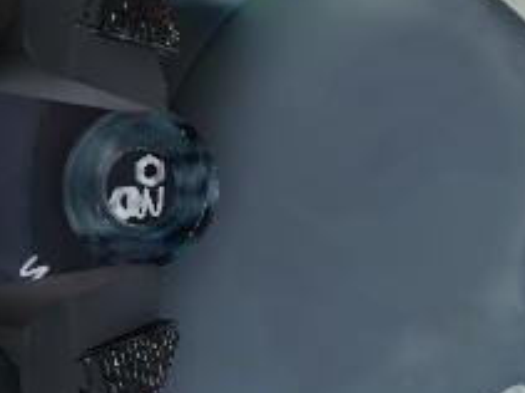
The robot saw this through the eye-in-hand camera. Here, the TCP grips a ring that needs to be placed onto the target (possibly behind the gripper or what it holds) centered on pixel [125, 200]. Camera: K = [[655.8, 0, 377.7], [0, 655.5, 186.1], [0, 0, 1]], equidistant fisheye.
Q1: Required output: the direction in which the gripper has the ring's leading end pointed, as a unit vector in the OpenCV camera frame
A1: [-0.13, 0.02, 0.99]
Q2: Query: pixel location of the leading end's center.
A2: (141, 187)
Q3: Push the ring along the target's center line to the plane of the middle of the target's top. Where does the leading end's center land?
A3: (143, 187)
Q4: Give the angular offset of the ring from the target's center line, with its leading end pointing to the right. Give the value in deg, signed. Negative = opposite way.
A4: 4
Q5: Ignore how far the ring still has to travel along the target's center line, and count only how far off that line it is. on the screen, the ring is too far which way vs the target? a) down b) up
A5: b
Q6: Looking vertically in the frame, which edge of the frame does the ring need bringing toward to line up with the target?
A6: The bottom edge
